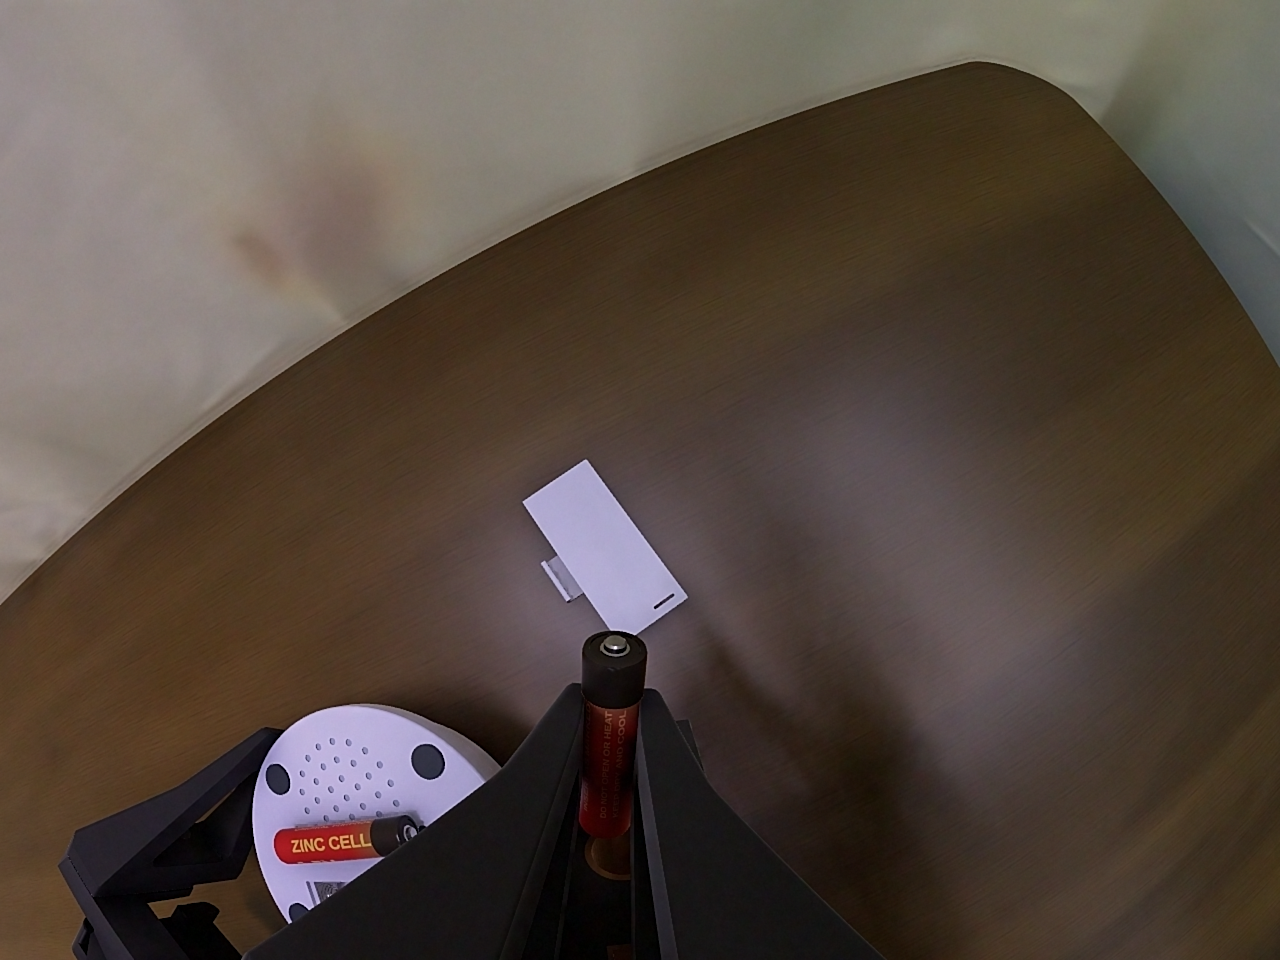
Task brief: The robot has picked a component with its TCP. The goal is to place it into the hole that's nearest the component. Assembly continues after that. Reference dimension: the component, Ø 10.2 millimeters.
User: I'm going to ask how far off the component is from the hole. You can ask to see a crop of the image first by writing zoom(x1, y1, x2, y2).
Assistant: zoom(510, 660, 750, 900)
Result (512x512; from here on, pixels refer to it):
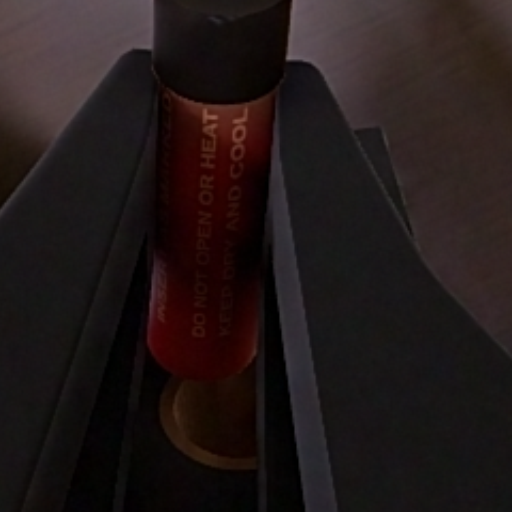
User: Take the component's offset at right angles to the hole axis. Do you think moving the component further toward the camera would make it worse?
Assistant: No
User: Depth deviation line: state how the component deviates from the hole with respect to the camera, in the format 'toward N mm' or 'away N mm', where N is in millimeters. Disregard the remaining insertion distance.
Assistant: away 7.4 mm
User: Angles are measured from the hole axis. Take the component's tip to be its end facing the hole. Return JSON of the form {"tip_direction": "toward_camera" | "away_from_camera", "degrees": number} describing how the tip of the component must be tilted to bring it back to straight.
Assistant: {"tip_direction": "toward_camera", "degrees": 1.7}
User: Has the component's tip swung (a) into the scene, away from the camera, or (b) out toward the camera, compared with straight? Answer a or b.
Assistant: a
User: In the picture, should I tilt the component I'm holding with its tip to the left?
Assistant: No
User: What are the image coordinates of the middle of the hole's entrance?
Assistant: [242, 404]
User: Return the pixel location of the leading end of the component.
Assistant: [202, 342]
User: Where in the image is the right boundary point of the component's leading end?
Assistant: [258, 341]
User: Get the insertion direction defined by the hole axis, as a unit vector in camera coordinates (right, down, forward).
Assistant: [0.03, 0.94, 0.33]
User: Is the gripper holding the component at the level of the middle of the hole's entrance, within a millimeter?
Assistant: Yes
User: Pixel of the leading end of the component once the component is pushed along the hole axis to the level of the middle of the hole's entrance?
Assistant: [203, 346]
